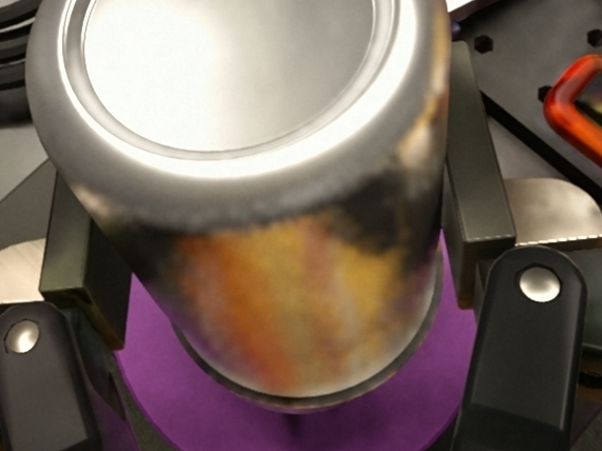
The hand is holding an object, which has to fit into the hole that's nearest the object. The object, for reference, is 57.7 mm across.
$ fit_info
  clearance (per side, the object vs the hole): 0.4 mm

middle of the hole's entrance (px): (296, 293)
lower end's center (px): (299, 264)
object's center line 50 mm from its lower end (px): (264, 149)
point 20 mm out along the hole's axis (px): (299, 289)
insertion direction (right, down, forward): [0.04, 0.22, 0.98]
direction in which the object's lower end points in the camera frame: [0.18, 0.47, 0.86]
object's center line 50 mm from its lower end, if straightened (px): (312, 237)
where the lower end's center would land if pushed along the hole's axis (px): (293, 277)

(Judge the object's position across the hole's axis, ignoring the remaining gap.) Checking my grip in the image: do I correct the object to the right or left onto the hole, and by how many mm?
Right, 0.8 mm

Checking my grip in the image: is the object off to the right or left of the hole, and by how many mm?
Left, 0.8 mm

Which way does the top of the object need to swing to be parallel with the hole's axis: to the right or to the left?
right

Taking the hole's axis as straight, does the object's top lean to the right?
no

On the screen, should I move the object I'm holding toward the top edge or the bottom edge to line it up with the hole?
bottom

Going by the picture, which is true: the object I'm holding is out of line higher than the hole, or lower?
higher

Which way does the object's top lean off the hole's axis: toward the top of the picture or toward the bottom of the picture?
up

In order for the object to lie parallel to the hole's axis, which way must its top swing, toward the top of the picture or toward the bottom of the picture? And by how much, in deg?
down, 16 deg
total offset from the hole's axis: 4.0 mm
